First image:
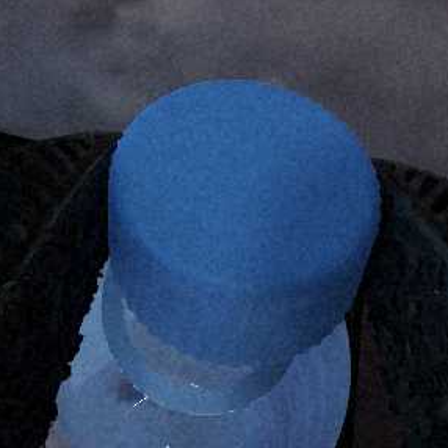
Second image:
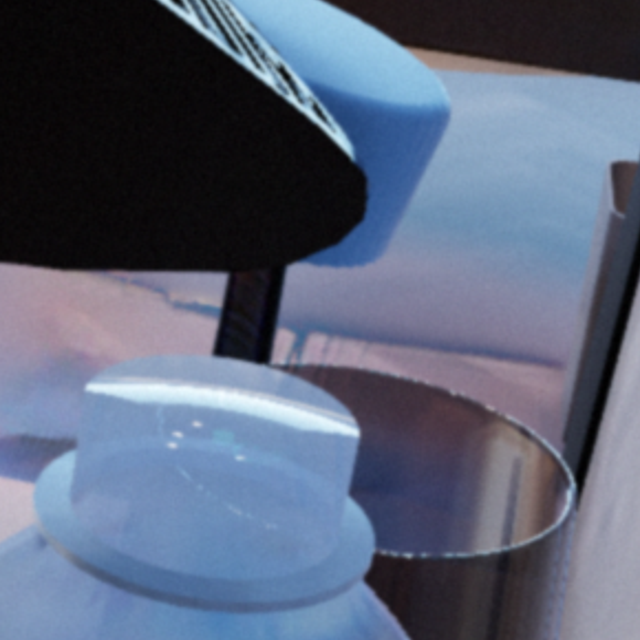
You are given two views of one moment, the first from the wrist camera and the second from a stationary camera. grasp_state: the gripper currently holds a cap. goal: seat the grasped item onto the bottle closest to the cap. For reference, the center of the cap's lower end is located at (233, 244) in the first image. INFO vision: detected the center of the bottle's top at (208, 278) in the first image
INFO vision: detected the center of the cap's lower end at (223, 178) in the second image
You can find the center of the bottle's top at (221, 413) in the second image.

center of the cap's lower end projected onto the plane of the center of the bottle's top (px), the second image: (183, 417)

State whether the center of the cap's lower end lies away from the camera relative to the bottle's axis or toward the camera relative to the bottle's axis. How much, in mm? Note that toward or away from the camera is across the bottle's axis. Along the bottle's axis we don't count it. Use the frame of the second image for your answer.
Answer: toward, 2 mm

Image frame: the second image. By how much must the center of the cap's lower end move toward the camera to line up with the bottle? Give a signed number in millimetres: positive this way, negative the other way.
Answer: -2
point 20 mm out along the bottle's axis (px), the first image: (219, 224)

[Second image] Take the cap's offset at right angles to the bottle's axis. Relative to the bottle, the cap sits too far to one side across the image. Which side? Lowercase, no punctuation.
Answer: left
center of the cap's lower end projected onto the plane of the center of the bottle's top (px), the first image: (218, 303)
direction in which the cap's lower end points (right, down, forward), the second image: [-0.35, 0.81, 0.48]
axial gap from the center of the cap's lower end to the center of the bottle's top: 23 mm
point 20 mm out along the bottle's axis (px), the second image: (258, 205)
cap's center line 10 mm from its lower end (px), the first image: (242, 191)
